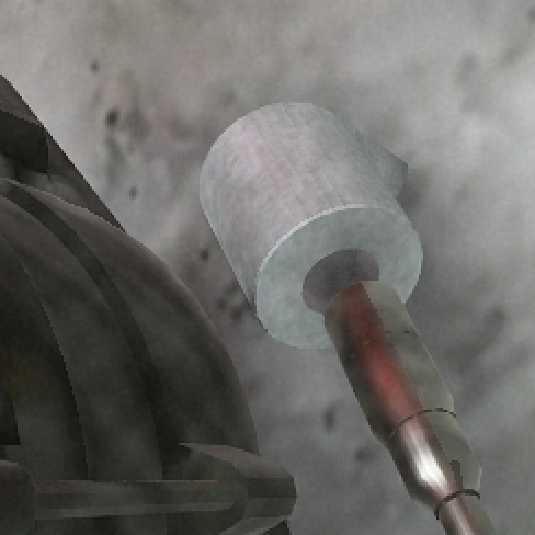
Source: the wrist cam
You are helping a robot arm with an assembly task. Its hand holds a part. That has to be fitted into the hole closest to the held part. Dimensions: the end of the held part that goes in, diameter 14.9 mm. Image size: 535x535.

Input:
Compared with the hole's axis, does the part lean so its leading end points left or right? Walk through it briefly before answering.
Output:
Leading end at (360, 309)
50 mm back along its center line: (468, 528)
If it were straight, that would be at (483, 521)
The difference has a component of 16.5 px left
At about 6.36 px/mm, that's 16.5 / 6.36 = 2.6 mm
Its back end leans asin(2.6 / 50) = 3° that way, so its leading end points right
So: Right
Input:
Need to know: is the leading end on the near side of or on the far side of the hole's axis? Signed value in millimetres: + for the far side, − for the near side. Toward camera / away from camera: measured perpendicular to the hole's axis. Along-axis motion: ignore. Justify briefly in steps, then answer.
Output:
Leading end at (360, 309), hole at (341, 282)
Gap along the axis ≈ 10.1 mm
Pushed straight in, it lands at (339, 273)
Its miss has a component of 9.2 px to the near side
Scale that way ≈ 3.78 px/mm
Offset = 9.2 / 3.78 = 2.4 mm
So: -2.4
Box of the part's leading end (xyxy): [321, 277, 398, 339]
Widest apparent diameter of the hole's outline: 84 px
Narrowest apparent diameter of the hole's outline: 59 px
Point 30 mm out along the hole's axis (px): (406, 395)
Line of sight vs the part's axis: 48 degrees
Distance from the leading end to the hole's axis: 2.5 mm
